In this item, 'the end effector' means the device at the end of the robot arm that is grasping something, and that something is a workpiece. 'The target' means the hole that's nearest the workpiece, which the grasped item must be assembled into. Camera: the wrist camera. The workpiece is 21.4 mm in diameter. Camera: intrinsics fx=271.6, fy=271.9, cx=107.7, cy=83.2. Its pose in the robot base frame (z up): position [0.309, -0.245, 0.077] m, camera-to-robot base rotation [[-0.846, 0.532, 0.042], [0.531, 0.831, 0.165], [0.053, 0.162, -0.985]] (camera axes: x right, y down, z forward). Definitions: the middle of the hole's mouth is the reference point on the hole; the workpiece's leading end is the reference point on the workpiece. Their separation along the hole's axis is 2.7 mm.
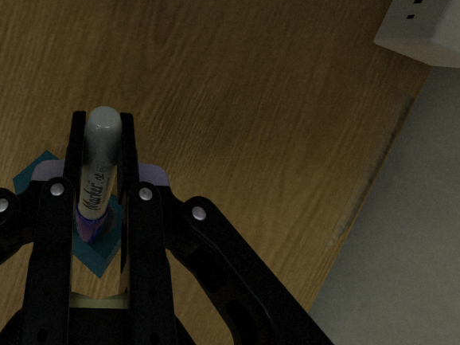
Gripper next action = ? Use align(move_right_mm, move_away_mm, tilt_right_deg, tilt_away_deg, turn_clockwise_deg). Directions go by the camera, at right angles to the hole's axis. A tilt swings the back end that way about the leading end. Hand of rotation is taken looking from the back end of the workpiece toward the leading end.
align(5.4, 13.5, 0, 2, 0)
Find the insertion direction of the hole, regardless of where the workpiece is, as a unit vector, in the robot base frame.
[0.53, 0.68, -0.50]
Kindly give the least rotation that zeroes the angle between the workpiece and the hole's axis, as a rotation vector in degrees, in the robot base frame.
[1, -1, 0]
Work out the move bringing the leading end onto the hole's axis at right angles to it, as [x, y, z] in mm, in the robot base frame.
[-9.5, -0.7, -11.0]
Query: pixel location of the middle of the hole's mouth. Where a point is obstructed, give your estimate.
[98, 216]
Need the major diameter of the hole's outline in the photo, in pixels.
32 px
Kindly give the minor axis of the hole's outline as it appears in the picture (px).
31 px
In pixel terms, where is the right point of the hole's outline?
[113, 219]
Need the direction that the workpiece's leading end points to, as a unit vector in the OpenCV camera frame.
[-0.10, 0.75, 0.65]
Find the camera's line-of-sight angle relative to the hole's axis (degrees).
25°
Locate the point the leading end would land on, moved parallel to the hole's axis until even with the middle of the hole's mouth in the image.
[88, 233]
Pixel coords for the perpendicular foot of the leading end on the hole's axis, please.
[98, 215]
